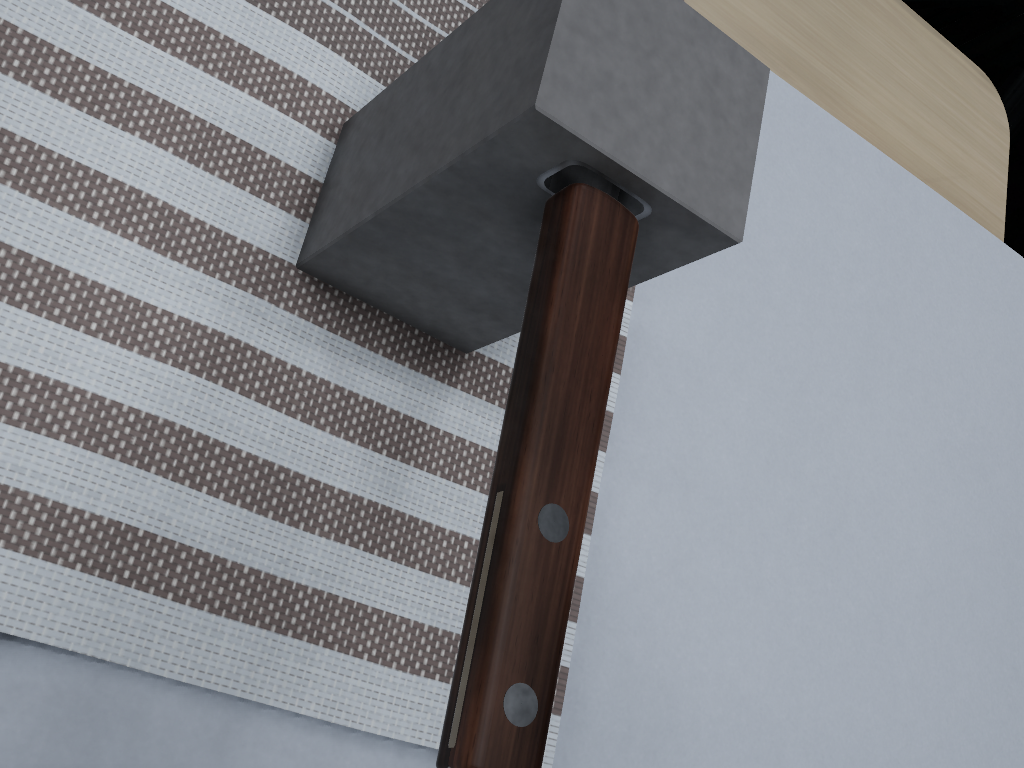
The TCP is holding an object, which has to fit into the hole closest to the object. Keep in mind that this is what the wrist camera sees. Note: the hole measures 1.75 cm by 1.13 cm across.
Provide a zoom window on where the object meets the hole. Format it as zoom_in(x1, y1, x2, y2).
zoom_in(420, 40, 860, 480)
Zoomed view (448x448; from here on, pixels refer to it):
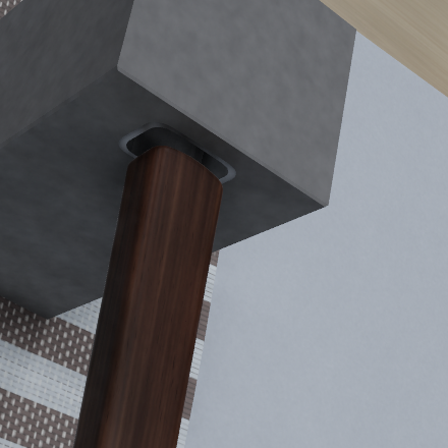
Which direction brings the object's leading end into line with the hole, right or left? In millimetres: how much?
Left, 0.3 mm
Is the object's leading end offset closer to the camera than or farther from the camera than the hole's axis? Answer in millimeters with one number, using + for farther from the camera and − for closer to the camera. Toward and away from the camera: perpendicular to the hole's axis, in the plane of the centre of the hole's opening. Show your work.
Leading end at [177, 167], hole at [177, 158]
Gap along the axis ≈ 3.3 mm
Pushed straight in, it lands at [181, 151]
Its miss has a component of 8.0 px closer to the camera
Scale that way ≈ 3.17 px/mm
Offset = 8.0 / 3.17 = 2.5 mm
So: -2.5
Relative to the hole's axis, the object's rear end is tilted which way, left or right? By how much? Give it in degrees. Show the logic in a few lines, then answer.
Leading end at [177, 167]
50 mm back along its center line: [127, 429]
If it were straight, that would be at [117, 434]
The difference has a component of 8.7 px right
At about 6.47 px/mm, that's 8.7 / 6.47 = 1.3 mm
Its rear end leans asin(1.3 / 50) = 1° that way, so its leading end points left
So: Right, 1 degree
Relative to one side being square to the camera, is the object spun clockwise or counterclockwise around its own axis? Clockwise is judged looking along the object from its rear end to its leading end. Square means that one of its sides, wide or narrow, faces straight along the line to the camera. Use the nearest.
Clockwise
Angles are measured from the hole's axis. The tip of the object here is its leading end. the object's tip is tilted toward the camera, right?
no
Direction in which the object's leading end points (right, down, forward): [0.19, -0.88, 0.45]
